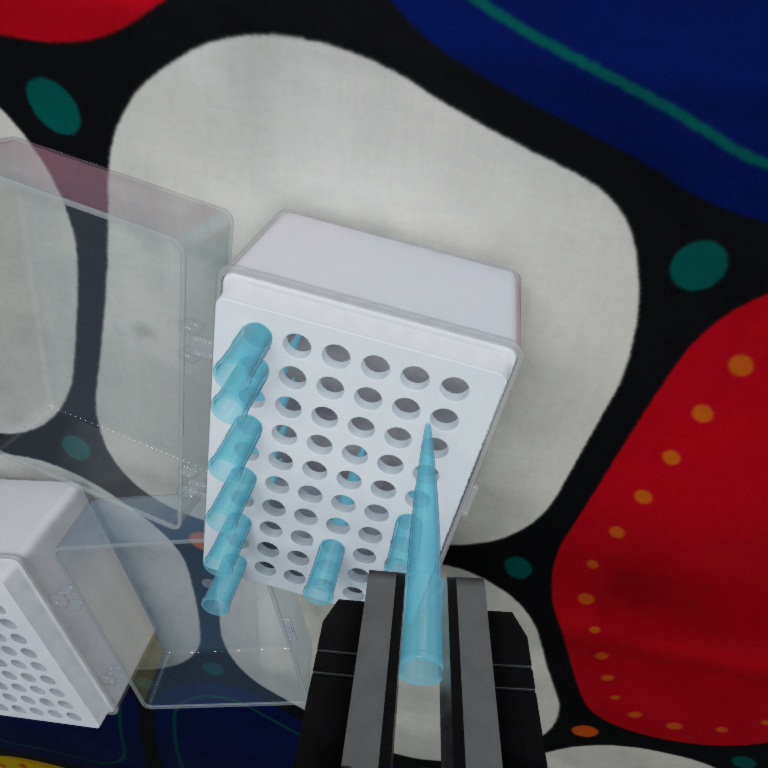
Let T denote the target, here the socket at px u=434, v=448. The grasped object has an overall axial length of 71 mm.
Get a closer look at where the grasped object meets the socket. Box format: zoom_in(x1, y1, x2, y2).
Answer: zoom_in(320, 320, 490, 490)
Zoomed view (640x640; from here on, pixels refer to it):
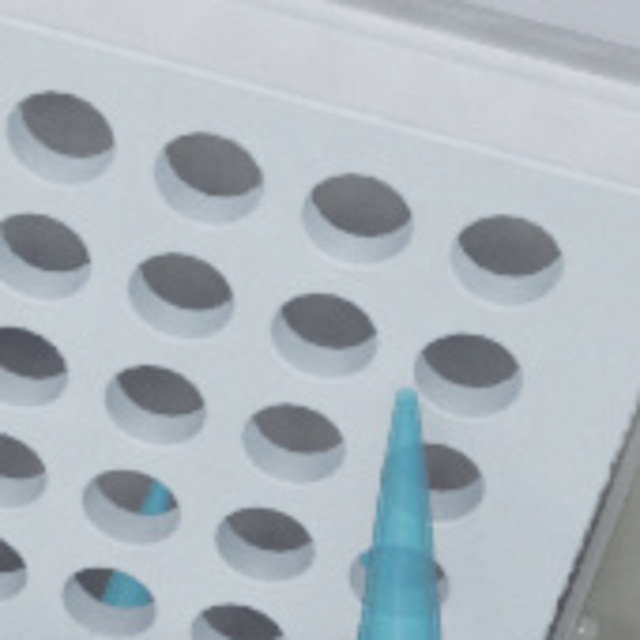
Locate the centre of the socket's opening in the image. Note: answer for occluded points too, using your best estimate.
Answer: (431, 485)
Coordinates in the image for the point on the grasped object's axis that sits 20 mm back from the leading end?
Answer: (401, 588)
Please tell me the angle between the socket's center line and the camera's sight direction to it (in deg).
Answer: 41°
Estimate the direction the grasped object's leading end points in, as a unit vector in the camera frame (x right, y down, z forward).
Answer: [0.07, -0.57, 0.82]
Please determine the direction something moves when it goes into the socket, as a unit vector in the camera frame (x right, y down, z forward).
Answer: [0.18, -0.57, 0.80]
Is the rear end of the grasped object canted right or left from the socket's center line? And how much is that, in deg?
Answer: right, 6°
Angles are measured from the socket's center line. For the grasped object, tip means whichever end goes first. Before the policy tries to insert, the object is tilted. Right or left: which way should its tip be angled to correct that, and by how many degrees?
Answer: Right, 6 degrees
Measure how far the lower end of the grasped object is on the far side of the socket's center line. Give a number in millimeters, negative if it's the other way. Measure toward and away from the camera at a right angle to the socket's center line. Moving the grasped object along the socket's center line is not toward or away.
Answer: -9.2
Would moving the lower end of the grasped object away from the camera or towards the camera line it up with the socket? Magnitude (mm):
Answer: away, 9.2 mm
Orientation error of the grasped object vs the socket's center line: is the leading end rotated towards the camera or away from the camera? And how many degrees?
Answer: away, 1°
